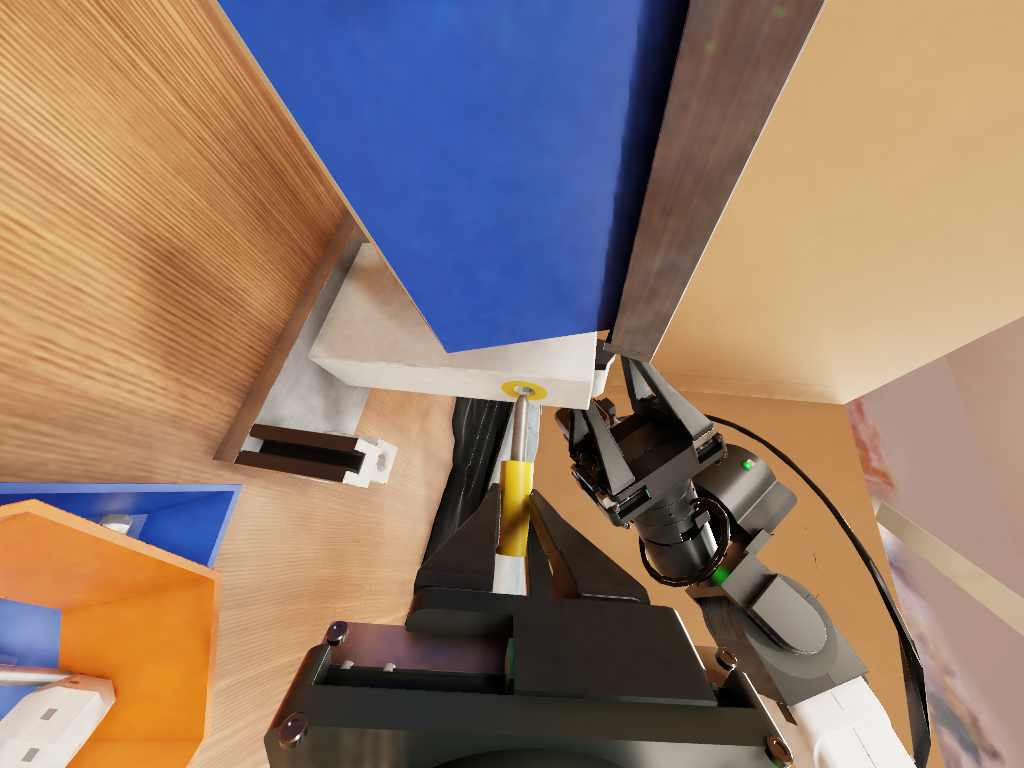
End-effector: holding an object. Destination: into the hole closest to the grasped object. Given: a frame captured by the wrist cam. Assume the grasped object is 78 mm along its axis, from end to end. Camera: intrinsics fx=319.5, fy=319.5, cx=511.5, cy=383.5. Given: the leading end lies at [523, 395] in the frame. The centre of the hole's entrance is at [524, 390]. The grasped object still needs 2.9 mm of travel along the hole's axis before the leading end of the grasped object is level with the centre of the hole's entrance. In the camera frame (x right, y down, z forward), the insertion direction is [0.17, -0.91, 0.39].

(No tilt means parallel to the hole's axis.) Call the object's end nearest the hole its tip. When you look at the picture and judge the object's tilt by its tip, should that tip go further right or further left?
The tip should go further right.
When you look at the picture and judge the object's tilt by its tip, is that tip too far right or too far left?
The tip is too far left.
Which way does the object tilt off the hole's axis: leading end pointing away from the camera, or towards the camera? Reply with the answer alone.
Towards
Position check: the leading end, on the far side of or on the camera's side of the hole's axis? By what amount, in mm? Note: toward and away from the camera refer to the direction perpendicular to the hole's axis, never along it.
Camera's side, 0.1 mm
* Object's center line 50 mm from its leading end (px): [515, 490]
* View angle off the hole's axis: 68°
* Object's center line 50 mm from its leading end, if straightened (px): [507, 489]
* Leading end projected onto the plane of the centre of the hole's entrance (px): [523, 390]
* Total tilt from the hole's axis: 5°
